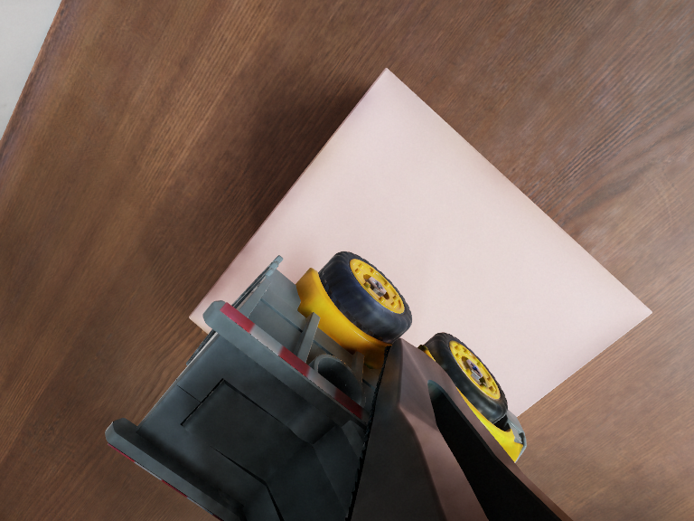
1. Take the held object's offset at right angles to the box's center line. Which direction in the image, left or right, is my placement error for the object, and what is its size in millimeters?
Left, 10.3 mm

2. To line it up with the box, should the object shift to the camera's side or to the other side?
the other side

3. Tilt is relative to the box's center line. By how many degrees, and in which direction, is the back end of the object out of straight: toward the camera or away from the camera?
3.6°, away from the camera

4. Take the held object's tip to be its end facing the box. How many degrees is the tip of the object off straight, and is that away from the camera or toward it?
3.6°, toward the camera

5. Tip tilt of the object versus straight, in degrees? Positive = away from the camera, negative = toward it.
-3.6°

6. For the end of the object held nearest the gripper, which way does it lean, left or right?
right
